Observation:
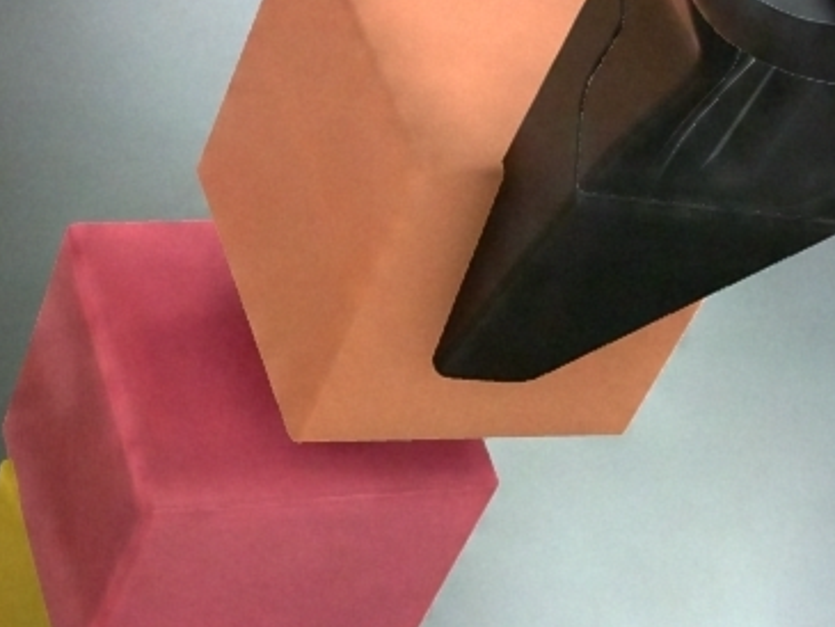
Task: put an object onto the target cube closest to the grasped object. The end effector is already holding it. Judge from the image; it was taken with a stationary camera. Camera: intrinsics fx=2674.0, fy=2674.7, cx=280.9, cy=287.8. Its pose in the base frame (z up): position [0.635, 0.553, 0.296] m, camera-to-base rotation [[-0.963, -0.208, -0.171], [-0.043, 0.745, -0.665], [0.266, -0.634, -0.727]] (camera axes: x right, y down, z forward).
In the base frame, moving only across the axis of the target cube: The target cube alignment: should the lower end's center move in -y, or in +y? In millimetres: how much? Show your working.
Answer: Move right ≈ -8.9 mm, along [-0.96, 0.29, 0.00]
Move away from the camera ≈ -4.2 mm, along [-0.29, -0.96, 0.00]
y: -8.9 × 0.29 + -4.2 × -0.96 = 1.5 mm
Final answer: +y, 1.5 mm

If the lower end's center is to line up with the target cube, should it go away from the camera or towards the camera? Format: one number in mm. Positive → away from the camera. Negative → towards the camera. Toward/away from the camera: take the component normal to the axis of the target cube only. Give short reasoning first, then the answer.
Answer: Lower end at (405, 302), target cube at (282, 350)
Gap along the axis ≈ 9.0 mm
Pushed straight on, it lands at (378, 359)
Its miss has a component of 31.5 px away from the camera
Scale that way ≈ 7.5 px/mm
Offset = 31.5 / 7.5 = 4.2 mm
Final answer: -4.2

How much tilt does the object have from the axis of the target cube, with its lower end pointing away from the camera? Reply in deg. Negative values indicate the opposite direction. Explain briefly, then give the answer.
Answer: Lower end at (405, 302)
30 mm back along its center line: (515, 73)
If it were straight, that would be at (507, 87)
The difference has a component of 17.2 px away from the camera
At about 7.39 px/mm, that's 17.2 / 7.39 = 2.3 mm
Its top leans asin(2.3 / 30) = 4° that way, so its lower end points towards the camera
Final answer: -4

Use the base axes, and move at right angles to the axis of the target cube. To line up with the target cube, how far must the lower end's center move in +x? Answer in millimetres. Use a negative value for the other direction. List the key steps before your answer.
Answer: Move right ≈ -8.9 mm, along [-0.96, 0.29, 0.00]
Move away from the camera ≈ -4.2 mm, along [-0.29, -0.96, 0.00]
x: -8.9 × -0.96 + -4.2 × -0.29 = 9.8 mm
Final answer: 9.8

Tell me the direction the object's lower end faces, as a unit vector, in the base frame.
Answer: [0.03, 0.07, -1.00]

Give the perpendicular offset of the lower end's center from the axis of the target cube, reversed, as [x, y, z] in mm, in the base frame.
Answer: [9.8, 1.4, 0.0]

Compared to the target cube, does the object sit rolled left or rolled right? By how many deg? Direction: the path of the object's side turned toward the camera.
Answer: Left, 1°

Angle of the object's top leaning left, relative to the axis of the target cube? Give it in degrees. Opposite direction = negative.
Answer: 0

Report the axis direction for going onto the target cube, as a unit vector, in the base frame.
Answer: [0.00, 0.00, -1.00]

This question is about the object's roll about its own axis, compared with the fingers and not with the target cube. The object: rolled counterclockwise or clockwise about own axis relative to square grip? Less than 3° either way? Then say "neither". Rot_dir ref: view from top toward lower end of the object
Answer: neither

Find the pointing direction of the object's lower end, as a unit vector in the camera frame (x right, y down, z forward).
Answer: [-0.30, 0.68, 0.67]
